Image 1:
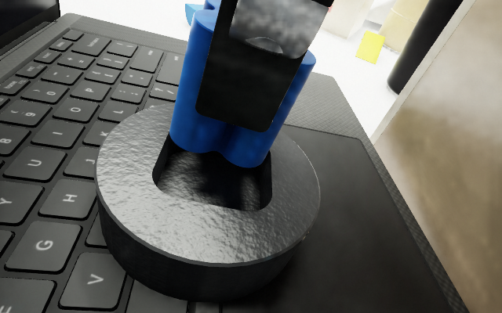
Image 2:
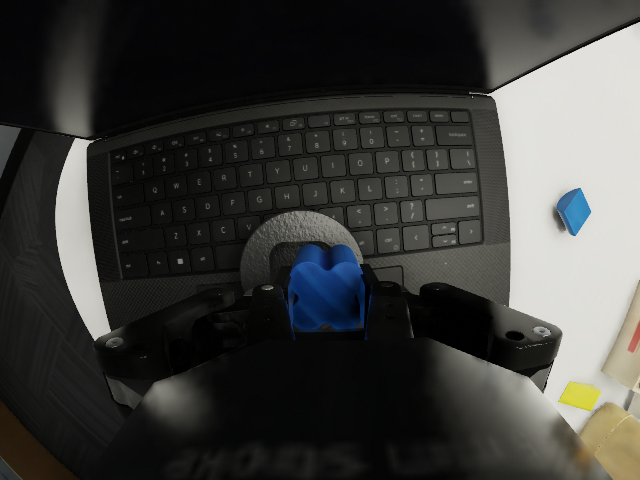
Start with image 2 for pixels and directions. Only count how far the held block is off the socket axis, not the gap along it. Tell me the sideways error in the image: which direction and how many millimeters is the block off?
Right, 14.3 mm
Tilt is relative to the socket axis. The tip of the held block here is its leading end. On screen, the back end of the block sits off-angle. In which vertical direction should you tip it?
Up
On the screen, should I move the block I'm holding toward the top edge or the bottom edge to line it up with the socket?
bottom
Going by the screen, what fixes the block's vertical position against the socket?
Bring it lower
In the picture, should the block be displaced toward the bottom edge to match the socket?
Yes
